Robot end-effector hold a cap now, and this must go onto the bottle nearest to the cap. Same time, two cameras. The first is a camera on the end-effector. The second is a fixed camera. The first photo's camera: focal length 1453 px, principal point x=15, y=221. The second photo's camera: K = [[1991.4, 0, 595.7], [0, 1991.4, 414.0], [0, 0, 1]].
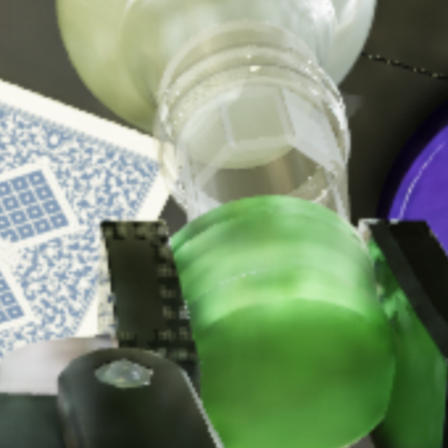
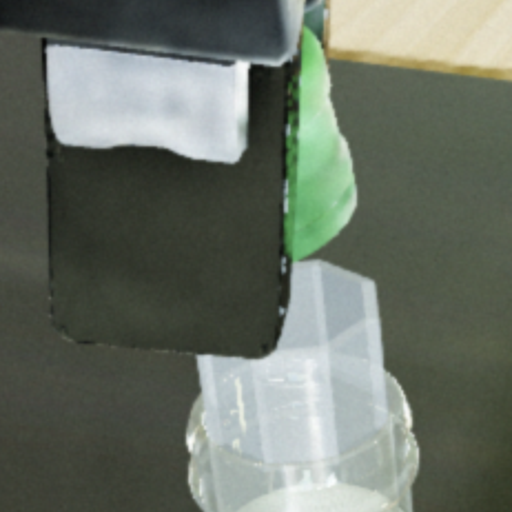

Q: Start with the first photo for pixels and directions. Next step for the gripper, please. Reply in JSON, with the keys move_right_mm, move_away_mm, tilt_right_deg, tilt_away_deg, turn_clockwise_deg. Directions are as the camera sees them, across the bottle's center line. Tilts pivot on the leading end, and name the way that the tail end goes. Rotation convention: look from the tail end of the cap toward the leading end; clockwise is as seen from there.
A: {"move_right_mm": 2.8, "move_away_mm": -3.7, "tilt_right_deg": 0, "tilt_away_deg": -8, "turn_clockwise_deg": 0}
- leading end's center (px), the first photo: x=259, y=281
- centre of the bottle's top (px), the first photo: x=267, y=208
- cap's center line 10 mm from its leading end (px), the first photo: x=272, y=341
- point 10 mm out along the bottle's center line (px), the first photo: x=278, y=252
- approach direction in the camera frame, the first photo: [0.03, -0.50, 0.86]
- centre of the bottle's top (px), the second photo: x=286, y=308
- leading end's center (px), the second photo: x=237, y=220
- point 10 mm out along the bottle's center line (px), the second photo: x=276, y=223
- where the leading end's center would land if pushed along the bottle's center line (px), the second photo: x=247, y=299
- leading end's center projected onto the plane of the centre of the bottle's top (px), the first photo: x=250, y=239
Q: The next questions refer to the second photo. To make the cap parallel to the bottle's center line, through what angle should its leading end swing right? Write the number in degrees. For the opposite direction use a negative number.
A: -8
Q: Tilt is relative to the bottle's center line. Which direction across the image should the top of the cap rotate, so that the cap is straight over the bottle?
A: Right
